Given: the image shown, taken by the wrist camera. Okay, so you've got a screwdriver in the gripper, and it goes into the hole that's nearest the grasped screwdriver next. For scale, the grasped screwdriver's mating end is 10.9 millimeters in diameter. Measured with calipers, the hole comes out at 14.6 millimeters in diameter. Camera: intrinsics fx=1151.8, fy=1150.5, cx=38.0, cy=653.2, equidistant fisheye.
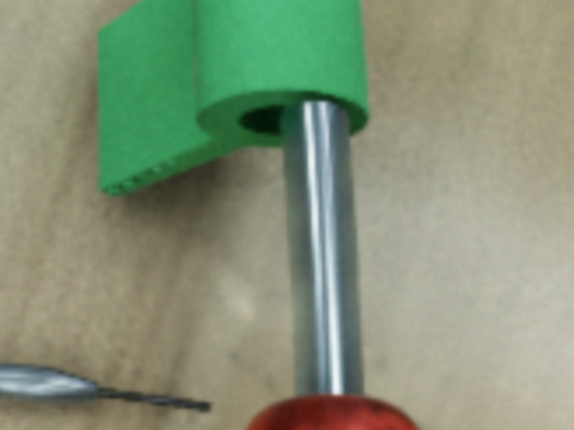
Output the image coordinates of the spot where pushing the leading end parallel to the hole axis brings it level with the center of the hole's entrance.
(313, 106)
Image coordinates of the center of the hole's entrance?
(282, 120)
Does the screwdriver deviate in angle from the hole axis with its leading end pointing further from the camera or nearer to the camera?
further
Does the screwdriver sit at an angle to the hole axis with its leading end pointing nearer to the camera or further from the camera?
further
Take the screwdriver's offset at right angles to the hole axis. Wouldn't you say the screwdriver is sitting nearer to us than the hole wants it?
Yes
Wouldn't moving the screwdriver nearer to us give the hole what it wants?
No
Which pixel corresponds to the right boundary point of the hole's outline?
(326, 120)
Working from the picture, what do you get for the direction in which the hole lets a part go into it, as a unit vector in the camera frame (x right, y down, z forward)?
[0.00, -0.99, -0.10]
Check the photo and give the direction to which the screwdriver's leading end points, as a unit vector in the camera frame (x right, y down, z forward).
[0.00, -1.00, 0.02]
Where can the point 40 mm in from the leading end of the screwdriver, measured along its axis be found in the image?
(329, 351)
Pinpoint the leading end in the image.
(314, 115)
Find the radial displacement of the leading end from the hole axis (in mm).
8 mm
